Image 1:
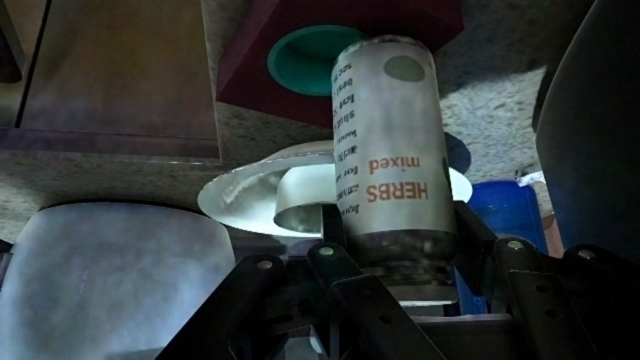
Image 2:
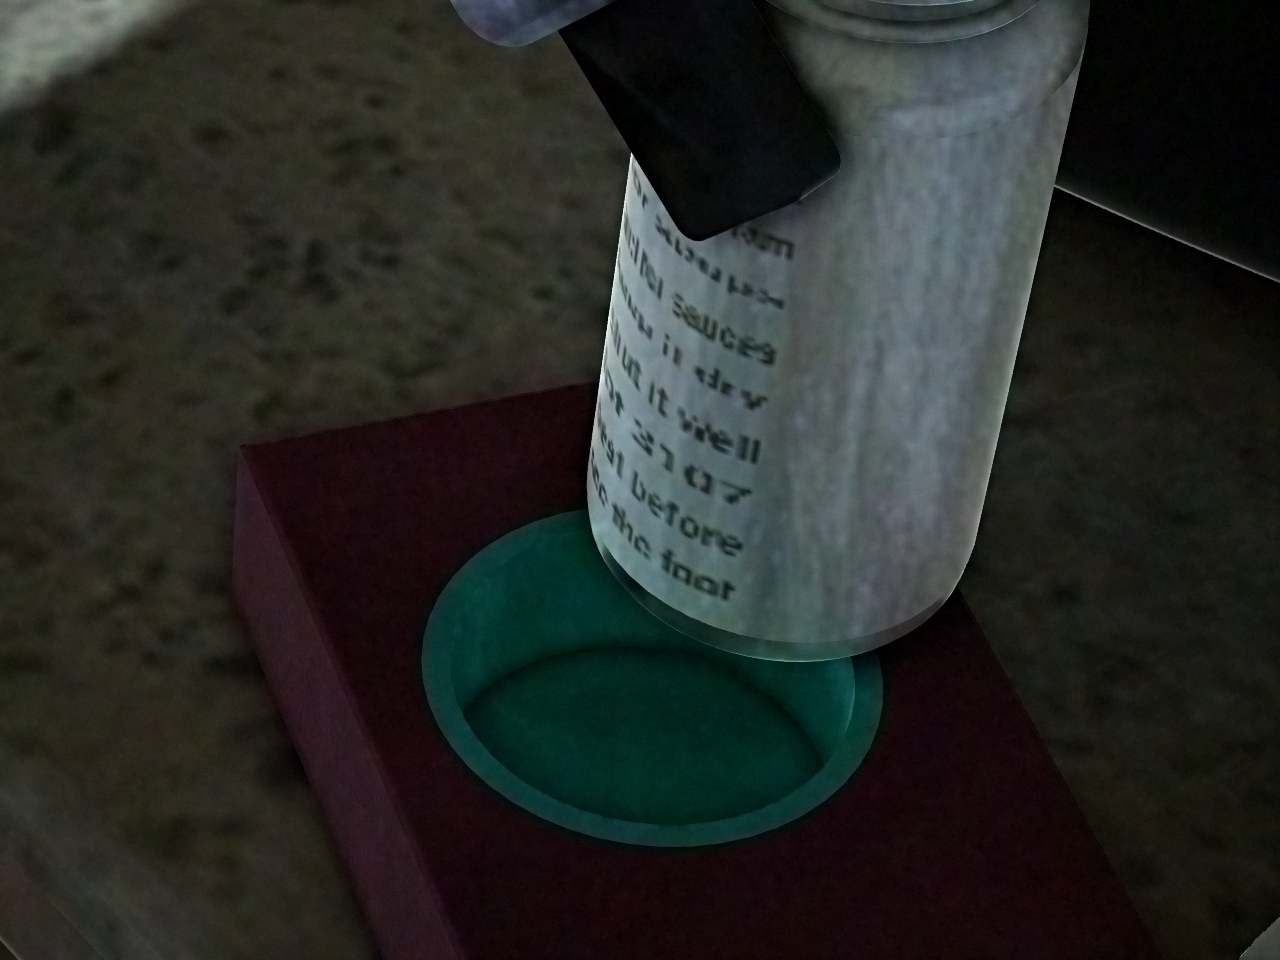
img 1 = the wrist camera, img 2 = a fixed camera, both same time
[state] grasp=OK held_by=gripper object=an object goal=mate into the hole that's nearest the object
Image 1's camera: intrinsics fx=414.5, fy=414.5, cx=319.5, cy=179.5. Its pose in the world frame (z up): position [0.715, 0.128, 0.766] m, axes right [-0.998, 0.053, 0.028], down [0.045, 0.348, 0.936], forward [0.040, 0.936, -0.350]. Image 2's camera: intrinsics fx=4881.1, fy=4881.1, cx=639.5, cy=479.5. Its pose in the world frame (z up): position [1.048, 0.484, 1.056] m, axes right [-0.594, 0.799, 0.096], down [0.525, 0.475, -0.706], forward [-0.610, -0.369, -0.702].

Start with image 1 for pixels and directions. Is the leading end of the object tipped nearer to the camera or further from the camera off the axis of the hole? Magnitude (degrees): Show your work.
If it were straight, the object would be seen about 55° from end-on
It's seen about 55° from end-on
Its back end leans 55 - 55 = 0°
Answer: 0 deg
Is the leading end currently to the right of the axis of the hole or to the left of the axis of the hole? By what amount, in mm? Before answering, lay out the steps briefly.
Leading end at [381, 64], hole at [324, 65]
Gap along the axis ≈ 2.1 mm
Pushed straight in, it lands at [380, 60]
Its miss has a component of 56.2 px to the right
Scale that way ≈ 2.18 px/mm
Offset = 56.2 / 2.18 = 25.8 mm
Answer: right, 25.8 mm
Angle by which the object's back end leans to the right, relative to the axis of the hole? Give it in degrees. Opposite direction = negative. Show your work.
Leading end at [381, 64]
50 mm back along its center line: [390, 165]
If it were straight, that would be at [390, 165]
The difference has a component of 0.6 px to the left
At about 2.44 px/mm, that's 0.6 / 2.44 = 0.2 mm
Its back end leans asin(0.2 / 50) = 0° that way
Answer: 0
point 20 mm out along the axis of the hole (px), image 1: [326, 102]
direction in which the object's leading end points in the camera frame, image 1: [-0.02, -0.94, 0.34]
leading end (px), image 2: [776, 532]
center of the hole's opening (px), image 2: [653, 670]
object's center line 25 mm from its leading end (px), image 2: [803, 381]
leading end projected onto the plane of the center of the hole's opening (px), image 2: [774, 545]
